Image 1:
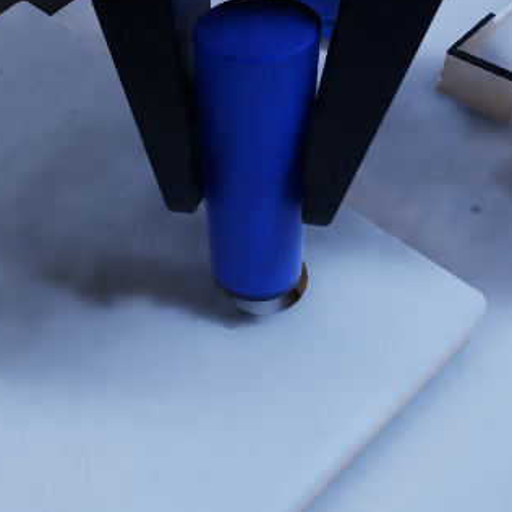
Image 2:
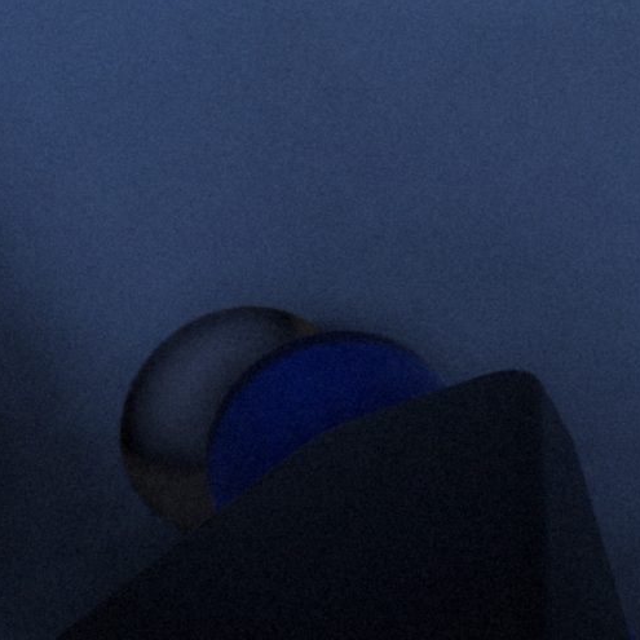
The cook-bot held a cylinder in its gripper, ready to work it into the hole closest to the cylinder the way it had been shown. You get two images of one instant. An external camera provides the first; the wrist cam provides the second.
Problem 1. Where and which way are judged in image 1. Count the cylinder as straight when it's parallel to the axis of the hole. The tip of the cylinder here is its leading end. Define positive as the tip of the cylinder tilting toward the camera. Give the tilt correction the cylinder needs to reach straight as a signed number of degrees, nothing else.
-8.1

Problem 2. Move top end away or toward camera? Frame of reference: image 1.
toward

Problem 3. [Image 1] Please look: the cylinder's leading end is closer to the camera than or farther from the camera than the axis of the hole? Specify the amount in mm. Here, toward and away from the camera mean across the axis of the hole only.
3.4 mm closer

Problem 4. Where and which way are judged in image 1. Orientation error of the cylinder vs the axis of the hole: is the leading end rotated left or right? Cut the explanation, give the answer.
left

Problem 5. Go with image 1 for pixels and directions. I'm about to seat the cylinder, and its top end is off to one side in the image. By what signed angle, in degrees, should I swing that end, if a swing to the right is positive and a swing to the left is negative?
-1.5°

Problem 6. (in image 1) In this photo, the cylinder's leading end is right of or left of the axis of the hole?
left

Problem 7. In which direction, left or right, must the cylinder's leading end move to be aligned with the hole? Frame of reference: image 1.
right
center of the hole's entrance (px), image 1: [261, 274]
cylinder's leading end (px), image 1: [254, 267]
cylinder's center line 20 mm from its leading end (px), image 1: [255, 190]
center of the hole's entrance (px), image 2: [243, 426]
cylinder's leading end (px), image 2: [332, 449]
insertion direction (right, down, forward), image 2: [-0.29, -0.22, 0.93]
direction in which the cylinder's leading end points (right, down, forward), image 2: [-0.17, -0.30, 0.94]
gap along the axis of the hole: 8.7 mm
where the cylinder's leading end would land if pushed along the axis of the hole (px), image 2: [291, 404]
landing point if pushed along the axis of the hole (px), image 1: [255, 290]
